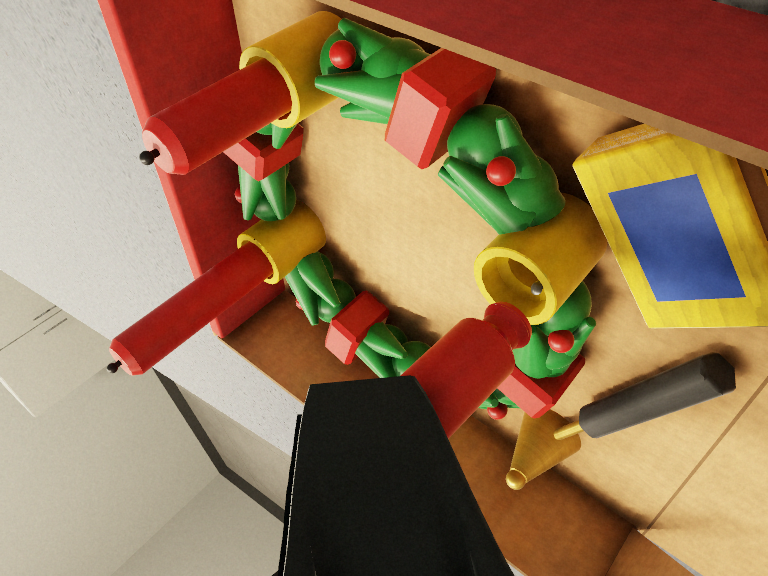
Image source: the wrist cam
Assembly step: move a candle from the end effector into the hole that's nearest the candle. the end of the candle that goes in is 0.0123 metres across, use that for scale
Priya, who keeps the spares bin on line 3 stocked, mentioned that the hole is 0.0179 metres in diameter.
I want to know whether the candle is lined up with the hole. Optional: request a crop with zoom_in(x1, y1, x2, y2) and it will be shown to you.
zoom_in(410, 190, 670, 450)
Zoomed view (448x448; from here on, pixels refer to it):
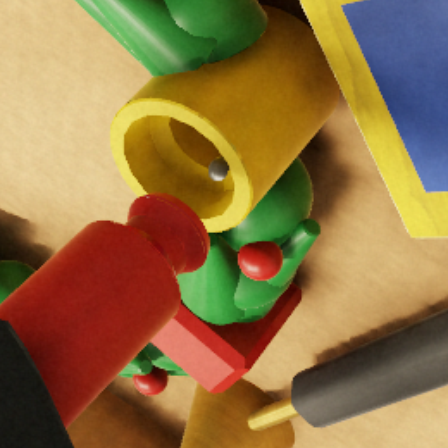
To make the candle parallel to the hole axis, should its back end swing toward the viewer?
yes
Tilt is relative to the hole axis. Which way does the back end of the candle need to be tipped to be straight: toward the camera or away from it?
The back end needs to be tipped toward the camera.
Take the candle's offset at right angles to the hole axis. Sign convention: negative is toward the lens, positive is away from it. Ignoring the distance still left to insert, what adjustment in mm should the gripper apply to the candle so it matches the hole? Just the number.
7
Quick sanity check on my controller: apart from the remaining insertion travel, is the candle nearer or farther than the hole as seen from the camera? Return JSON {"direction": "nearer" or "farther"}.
{"direction": "nearer"}
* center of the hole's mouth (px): [177, 168]
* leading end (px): [175, 225]
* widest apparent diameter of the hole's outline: 128 px
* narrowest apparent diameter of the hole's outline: 80 px
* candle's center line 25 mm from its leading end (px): [54, 343]
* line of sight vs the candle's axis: 55 degrees
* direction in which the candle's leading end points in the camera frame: [0.69, -0.55, 0.47]
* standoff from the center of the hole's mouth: 14 mm
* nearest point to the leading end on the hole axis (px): [125, 224]
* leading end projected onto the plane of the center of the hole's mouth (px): [227, 166]
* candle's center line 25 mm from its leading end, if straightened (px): [65, 349]
